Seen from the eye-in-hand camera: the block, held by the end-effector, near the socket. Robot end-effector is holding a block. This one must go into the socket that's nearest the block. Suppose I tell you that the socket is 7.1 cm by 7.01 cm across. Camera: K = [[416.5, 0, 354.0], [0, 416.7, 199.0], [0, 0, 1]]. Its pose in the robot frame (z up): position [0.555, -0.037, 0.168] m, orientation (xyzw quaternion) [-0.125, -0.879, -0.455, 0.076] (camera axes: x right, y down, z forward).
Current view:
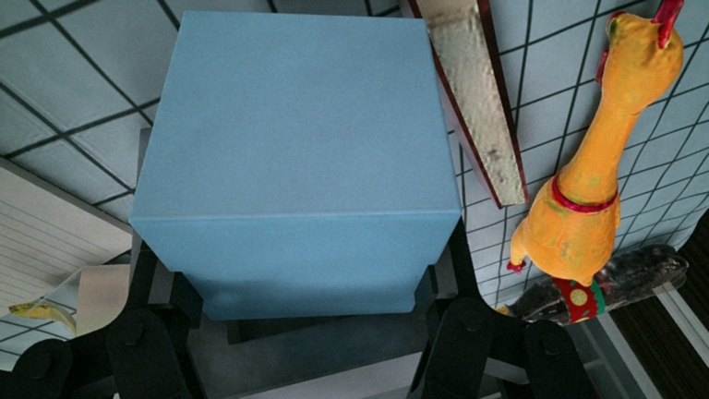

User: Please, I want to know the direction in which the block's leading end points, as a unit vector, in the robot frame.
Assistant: [0.19, 0.98, -0.08]

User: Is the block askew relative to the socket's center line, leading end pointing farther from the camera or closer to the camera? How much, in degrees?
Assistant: farther, 4.4°

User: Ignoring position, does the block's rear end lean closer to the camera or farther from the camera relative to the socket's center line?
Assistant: closer

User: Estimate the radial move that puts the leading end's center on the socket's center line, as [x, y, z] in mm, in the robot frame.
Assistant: [0.5, -0.1, 0.9]

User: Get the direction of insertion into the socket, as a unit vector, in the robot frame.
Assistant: [0.20, 0.98, 0.00]

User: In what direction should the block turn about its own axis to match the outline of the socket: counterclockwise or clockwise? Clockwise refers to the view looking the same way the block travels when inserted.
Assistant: counterclockwise

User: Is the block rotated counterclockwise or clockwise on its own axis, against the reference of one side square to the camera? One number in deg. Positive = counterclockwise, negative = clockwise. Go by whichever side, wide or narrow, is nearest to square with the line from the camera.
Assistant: -4.0

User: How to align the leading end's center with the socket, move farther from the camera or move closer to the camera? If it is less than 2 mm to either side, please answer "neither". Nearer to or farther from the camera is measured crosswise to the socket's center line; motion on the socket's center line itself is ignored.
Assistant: neither

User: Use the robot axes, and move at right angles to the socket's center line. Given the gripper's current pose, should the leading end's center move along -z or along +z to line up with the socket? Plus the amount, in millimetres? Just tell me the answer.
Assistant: +z, 1 mm
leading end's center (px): (313, 230)
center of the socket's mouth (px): (312, 238)
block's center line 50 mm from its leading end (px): (307, 149)
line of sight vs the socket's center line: 31.7°
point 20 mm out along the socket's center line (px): (310, 209)
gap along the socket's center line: 4 mm
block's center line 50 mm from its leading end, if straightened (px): (306, 139)
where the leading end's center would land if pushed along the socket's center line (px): (313, 236)
